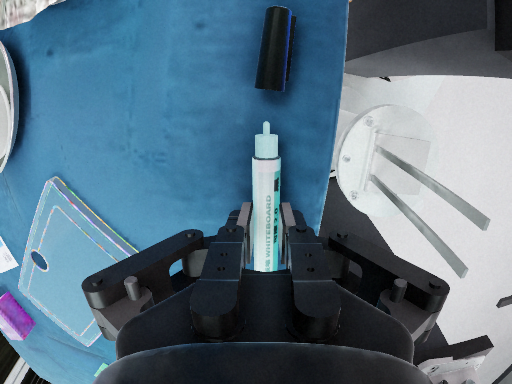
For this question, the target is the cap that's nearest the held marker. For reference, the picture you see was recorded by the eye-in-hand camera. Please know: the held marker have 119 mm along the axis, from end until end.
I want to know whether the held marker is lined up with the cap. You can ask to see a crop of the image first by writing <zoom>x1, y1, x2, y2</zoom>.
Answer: <zoom>190, 80, 340, 230</zoom>
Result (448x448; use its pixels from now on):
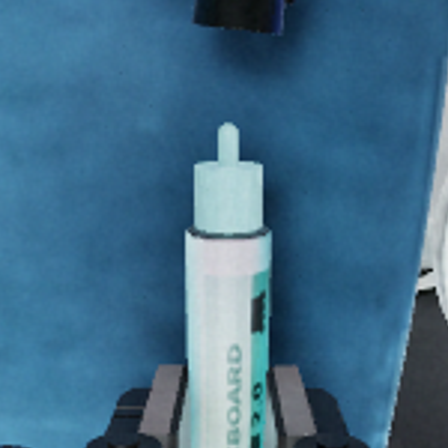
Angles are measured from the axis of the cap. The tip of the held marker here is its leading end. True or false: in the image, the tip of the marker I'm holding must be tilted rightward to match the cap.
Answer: True
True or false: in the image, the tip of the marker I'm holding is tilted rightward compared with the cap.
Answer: False
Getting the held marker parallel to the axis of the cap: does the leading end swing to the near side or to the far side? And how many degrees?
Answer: 1.1 degrees to the near side
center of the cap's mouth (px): [236, 29]
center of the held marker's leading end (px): [228, 123]
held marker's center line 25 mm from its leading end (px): [228, 255]
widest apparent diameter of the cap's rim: 77 px
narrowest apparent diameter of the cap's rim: 0 px
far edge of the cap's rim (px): [236, 29]
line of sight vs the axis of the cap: 89.9 degrees
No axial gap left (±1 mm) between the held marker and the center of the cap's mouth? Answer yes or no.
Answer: no
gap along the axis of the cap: 17.2 mm
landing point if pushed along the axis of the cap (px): [239, 30]
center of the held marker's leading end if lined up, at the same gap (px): [225, 121]
